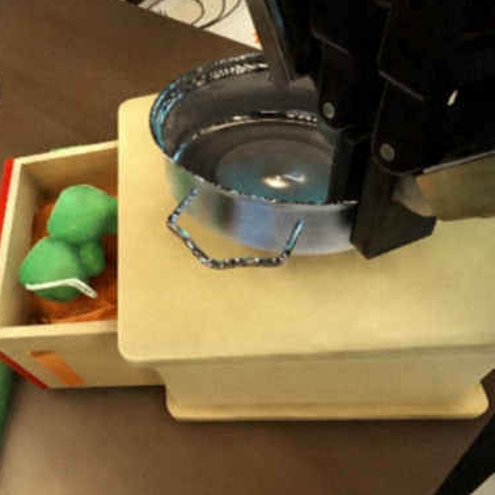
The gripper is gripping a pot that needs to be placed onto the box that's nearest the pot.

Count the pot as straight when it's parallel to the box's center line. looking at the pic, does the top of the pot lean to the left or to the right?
right

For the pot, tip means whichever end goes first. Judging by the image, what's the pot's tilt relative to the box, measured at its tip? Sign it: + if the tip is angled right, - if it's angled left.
-6°

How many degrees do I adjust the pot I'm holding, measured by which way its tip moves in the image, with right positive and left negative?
6°

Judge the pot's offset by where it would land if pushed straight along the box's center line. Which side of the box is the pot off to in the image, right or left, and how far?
Left, 1.5 mm

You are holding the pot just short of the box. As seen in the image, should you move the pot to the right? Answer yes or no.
Yes

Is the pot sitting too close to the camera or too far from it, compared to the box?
Too close

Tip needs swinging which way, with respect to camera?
Away from the camera.

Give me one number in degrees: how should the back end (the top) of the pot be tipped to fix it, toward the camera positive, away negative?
+15°
